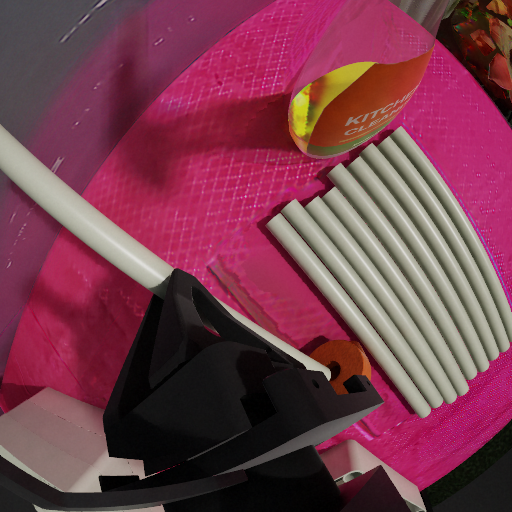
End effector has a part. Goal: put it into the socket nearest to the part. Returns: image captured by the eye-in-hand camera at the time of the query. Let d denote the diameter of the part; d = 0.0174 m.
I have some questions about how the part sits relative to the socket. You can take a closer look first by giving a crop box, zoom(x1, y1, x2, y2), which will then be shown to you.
zoom(280, 320, 380, 420)
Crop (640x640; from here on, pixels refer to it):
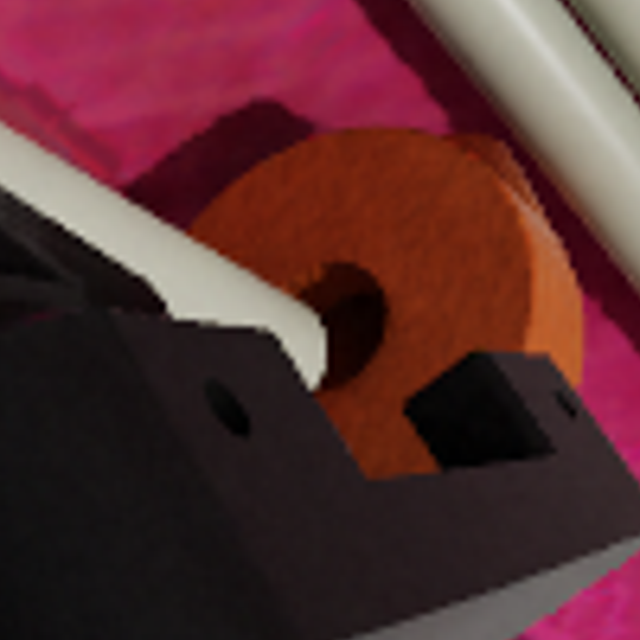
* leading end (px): (268, 362)
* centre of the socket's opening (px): (322, 327)
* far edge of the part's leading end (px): (228, 332)
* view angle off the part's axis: 38.9°
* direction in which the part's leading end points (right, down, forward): [0.70, 0.58, 0.41]
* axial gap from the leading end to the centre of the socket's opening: 9.3 mm
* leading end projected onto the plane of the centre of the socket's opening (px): (302, 384)
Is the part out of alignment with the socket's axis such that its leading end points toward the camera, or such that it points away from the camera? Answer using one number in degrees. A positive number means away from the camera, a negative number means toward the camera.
-2.8
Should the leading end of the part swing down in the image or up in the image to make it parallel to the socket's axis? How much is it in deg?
down, 3.9°
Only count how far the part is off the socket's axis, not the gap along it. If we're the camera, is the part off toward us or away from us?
toward us
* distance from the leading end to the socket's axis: 8.4 mm
